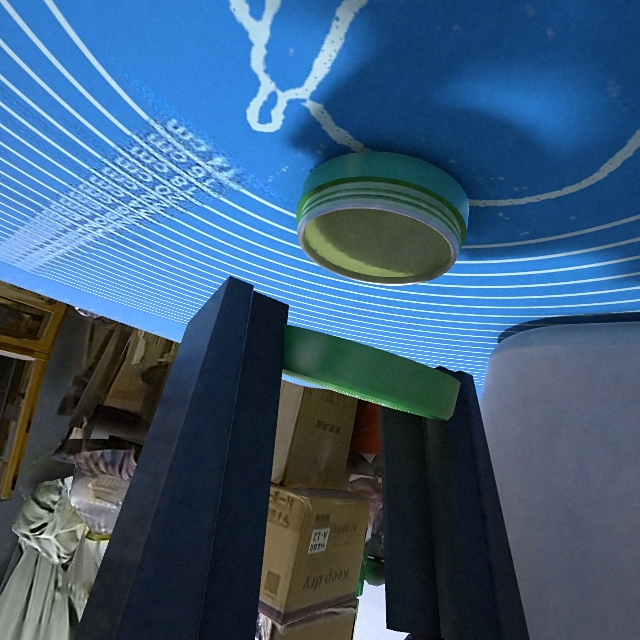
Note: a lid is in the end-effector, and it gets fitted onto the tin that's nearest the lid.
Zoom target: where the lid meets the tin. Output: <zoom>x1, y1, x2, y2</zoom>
<zoom>170, 130, 500, 460</zoom>
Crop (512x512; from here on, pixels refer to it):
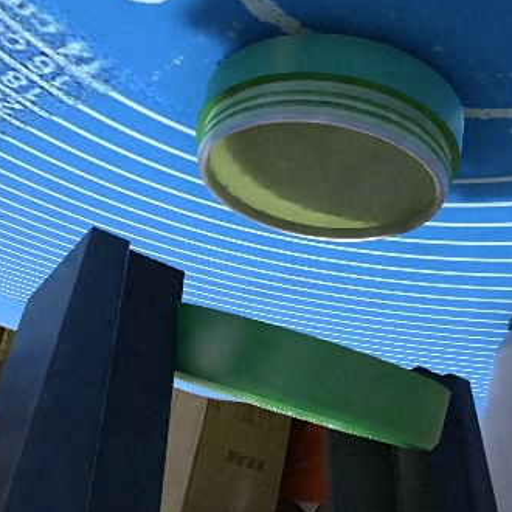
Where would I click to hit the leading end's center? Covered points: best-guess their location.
(285, 347)
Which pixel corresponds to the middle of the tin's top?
(316, 191)
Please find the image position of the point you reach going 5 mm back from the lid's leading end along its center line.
(275, 380)
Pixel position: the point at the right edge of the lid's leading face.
(444, 394)
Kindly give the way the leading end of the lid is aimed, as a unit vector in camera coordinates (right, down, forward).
[0.29, -0.94, 0.15]
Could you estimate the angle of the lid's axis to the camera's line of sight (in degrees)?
85 degrees
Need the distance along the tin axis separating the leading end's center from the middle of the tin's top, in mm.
28.3 mm
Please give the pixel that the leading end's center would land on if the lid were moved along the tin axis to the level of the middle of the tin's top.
(316, 175)
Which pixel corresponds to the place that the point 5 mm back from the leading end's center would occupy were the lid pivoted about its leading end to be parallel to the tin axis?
(279, 380)
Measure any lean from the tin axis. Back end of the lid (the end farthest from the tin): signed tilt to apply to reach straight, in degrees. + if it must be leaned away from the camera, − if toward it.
-8°
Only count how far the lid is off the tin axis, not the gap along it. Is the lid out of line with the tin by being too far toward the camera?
Yes
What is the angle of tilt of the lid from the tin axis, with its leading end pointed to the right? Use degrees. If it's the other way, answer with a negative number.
+6
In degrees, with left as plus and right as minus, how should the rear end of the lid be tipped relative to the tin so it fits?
-6°
